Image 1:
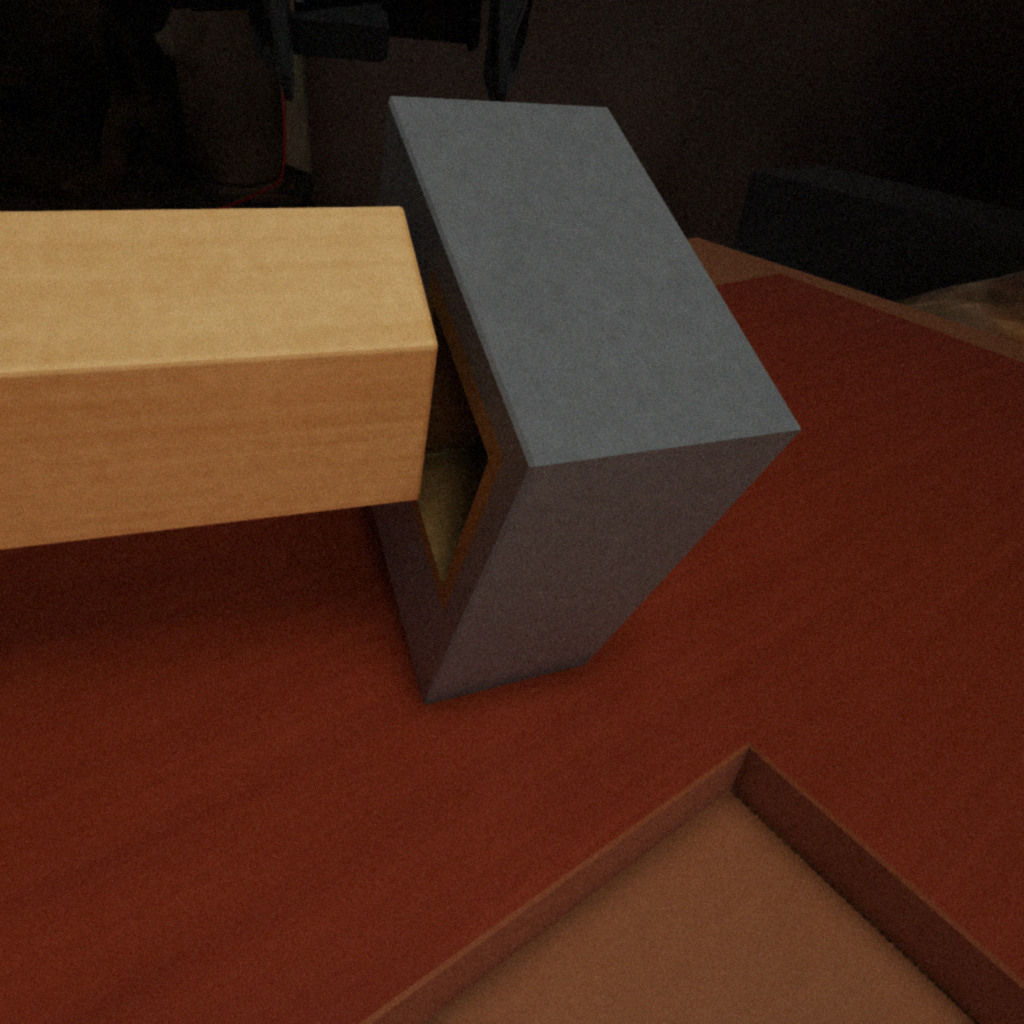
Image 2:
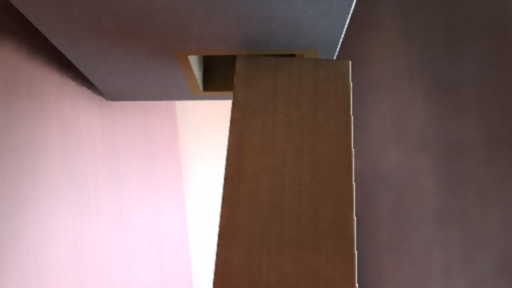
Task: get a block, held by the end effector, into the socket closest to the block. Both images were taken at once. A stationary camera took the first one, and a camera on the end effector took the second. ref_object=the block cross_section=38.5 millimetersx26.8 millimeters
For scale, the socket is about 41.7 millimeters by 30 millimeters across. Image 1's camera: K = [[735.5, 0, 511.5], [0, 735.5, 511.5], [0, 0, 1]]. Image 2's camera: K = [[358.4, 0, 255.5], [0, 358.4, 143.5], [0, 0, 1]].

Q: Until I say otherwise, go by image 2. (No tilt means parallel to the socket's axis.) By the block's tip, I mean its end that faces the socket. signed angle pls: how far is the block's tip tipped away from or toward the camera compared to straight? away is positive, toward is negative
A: +4°

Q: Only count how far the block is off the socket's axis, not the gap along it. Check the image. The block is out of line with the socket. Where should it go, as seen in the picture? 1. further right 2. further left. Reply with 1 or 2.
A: 2

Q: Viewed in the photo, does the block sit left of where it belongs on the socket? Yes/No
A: No

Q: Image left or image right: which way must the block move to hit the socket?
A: Image left

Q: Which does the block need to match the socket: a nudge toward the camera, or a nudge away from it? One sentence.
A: It needs a nudge away from the camera.

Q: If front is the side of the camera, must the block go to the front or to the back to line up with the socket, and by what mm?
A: To the back, 7 mm.

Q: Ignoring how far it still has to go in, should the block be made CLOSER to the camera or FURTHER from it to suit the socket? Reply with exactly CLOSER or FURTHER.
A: FURTHER

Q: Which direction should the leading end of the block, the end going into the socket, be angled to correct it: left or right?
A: left
